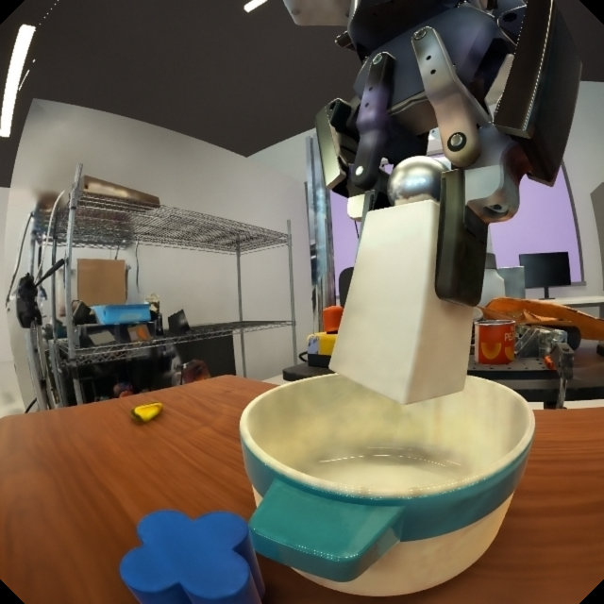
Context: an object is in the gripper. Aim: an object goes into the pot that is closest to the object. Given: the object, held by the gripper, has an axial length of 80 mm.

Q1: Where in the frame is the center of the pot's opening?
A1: [387, 403]
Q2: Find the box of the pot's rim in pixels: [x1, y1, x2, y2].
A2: [247, 370, 529, 486]
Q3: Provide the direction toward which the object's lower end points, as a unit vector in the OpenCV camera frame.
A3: [-0.15, 0.99, 0.03]
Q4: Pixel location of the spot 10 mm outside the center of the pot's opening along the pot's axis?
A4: [388, 381]
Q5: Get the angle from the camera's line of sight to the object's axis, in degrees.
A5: 75°
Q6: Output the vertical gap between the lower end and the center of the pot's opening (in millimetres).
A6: 15.9 mm
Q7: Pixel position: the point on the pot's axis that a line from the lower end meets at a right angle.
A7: [388, 367]
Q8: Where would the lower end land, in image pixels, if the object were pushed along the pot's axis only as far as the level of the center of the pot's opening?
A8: [395, 423]
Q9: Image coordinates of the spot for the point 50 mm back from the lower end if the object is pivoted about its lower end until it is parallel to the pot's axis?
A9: [391, 235]
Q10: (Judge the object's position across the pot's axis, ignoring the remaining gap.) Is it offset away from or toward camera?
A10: Toward
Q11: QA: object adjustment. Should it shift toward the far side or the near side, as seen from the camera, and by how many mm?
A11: Far side, 21.8 mm
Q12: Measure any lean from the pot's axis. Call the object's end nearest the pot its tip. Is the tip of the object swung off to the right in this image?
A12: No.
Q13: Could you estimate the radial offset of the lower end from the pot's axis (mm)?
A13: 22.0 mm
